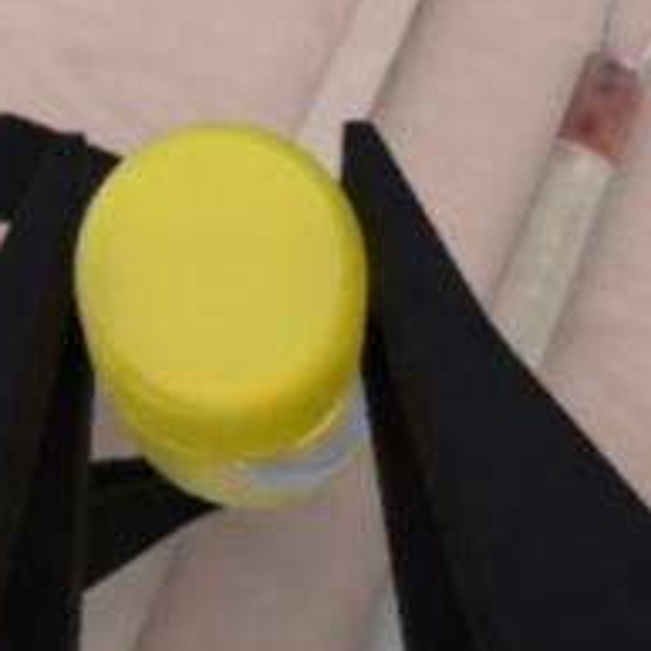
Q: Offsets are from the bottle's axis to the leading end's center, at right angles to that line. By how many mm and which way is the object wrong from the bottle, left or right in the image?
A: 7.6 mm left

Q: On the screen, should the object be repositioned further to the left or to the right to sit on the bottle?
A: It should be repositioned further to the right.

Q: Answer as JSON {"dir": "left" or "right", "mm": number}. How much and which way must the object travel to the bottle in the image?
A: {"dir": "right", "mm": 7.6}

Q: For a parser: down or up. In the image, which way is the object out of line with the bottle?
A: up

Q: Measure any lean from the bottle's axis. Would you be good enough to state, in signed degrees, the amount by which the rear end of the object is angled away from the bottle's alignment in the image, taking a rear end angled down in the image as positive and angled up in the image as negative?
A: -18°

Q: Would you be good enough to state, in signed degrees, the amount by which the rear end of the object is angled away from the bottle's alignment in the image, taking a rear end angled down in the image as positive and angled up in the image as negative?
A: -18°
